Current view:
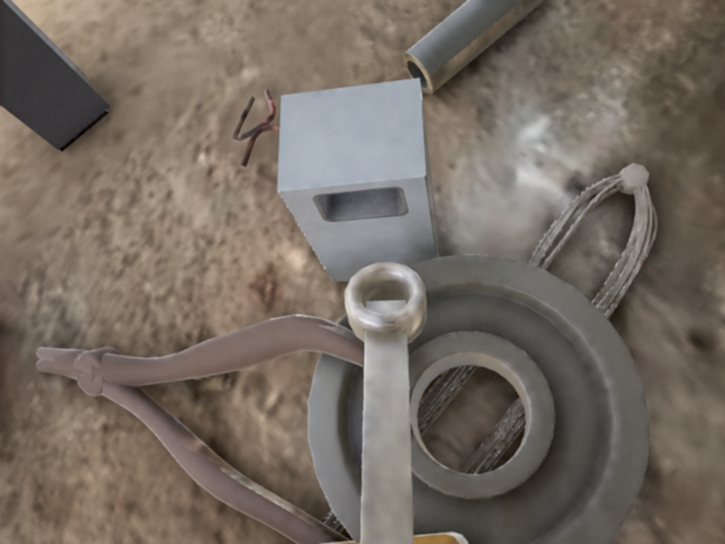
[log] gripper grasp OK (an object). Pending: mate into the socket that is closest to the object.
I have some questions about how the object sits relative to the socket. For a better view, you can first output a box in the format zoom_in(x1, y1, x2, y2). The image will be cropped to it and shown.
zoom_in(190, 80, 640, 530)
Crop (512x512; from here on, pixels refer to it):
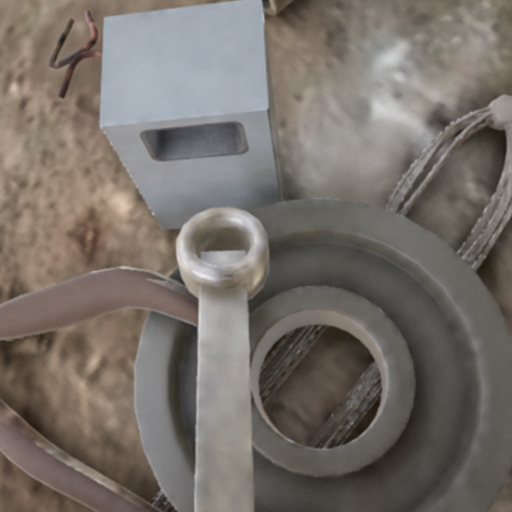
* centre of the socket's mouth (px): (195, 142)
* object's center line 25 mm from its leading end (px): (224, 286)
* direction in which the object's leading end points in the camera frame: [0.00, -0.78, 0.63]
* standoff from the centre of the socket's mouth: 24.4 mm
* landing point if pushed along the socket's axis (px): (220, 152)
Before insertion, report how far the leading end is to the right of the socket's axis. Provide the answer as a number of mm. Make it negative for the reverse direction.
8.0
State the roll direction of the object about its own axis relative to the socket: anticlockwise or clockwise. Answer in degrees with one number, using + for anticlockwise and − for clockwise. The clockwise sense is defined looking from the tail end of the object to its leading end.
-5.0
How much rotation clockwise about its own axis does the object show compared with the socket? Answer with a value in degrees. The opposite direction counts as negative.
5.0
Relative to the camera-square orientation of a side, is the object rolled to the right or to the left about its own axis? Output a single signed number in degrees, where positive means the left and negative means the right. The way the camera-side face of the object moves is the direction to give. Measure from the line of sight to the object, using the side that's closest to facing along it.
2.1
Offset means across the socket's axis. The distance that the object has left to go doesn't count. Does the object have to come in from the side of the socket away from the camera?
Yes
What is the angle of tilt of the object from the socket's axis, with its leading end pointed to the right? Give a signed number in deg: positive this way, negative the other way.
0.6
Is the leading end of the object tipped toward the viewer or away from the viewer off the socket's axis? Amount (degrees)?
16.7° away
